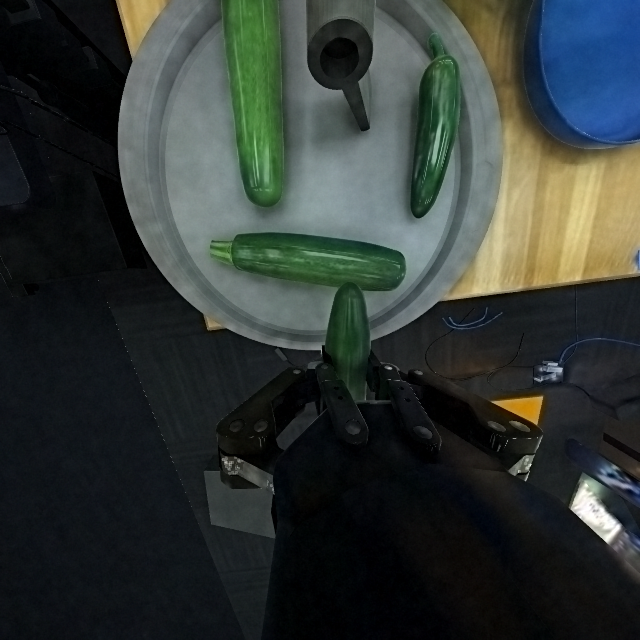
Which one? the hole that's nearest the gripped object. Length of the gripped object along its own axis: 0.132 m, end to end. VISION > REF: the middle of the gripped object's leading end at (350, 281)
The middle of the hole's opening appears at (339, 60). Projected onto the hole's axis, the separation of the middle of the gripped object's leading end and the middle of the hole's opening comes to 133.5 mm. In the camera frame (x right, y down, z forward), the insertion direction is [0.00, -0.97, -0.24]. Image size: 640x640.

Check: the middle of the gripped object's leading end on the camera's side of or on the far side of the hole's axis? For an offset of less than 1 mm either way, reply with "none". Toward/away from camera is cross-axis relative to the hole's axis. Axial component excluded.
Camera's side
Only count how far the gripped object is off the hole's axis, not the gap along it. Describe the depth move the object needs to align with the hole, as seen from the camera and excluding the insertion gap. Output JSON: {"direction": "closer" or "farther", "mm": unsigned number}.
{"direction": "farther", "mm": 2.6}
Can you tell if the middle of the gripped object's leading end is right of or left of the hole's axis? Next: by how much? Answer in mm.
11.3 mm right
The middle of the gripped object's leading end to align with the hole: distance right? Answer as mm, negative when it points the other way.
-11.3
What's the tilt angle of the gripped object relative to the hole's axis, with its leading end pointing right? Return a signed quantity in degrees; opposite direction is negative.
0
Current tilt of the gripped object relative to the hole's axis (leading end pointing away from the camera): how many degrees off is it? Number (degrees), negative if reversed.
0
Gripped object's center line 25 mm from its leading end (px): (348, 313)
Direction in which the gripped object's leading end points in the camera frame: [-0.01, -0.97, -0.25]
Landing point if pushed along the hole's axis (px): (358, 52)
